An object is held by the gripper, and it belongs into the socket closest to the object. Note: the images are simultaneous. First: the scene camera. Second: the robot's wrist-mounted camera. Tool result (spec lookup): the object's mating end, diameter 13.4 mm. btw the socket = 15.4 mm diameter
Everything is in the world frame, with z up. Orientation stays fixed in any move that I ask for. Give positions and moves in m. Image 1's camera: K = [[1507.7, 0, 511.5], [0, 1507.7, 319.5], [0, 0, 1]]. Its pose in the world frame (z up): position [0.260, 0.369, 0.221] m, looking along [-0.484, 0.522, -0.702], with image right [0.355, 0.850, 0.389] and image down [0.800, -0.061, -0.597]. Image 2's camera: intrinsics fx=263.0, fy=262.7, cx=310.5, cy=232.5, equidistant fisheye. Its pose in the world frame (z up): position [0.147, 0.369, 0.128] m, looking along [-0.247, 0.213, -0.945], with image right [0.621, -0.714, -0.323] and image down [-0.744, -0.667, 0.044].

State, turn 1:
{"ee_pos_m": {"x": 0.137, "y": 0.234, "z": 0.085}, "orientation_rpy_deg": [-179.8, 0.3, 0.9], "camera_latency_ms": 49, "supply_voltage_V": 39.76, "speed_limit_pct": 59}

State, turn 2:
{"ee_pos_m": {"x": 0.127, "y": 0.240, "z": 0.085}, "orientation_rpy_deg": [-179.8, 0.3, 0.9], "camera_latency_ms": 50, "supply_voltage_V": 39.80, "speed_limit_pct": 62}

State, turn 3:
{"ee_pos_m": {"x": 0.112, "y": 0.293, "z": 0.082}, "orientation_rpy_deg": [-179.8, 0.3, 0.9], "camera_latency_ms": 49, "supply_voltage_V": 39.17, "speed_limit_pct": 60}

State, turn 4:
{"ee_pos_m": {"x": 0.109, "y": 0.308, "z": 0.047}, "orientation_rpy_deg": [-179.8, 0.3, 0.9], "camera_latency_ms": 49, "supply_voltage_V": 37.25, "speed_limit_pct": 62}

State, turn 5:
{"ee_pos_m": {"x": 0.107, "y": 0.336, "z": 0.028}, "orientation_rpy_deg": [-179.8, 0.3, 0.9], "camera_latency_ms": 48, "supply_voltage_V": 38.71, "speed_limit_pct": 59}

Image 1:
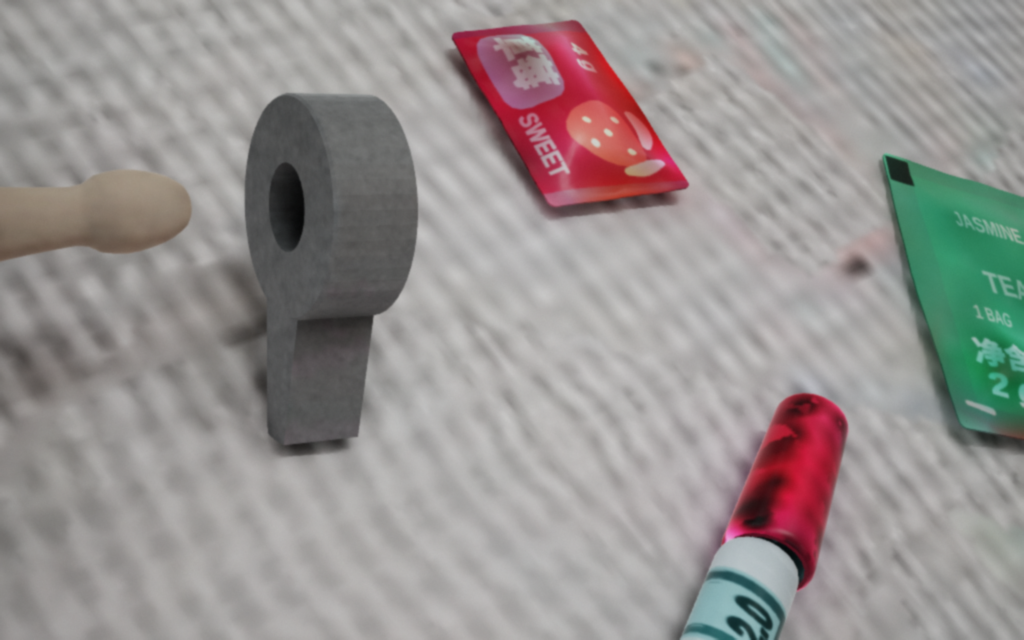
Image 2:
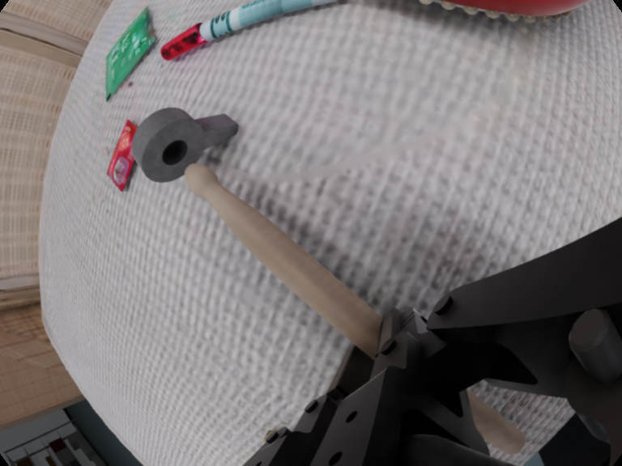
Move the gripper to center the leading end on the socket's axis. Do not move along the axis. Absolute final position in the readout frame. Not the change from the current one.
{"x": 0.105, "y": 0.336, "z": 0.025}
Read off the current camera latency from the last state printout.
48 ms
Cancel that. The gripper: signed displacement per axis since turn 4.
{"x": -0.002, "y": 0.028, "z": -0.019}
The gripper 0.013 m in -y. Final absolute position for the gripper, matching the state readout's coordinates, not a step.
{"x": 0.107, "y": 0.323, "z": 0.028}
